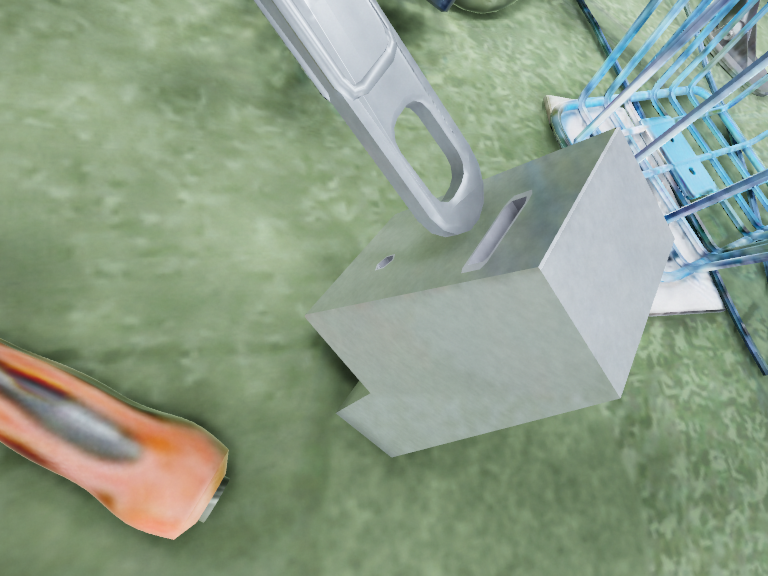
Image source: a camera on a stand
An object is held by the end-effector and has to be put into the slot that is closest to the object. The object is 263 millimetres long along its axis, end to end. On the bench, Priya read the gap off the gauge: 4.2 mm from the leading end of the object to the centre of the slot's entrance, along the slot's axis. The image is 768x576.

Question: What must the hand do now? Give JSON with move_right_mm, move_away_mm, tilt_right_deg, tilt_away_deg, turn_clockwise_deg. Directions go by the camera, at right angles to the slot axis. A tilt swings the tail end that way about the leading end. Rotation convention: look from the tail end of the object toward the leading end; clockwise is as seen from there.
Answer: {"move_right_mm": 4.1, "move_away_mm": -2.3, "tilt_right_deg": 1, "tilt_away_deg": 8, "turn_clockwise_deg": 0}
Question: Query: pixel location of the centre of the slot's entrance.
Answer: [498, 229]
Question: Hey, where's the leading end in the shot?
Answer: [472, 221]
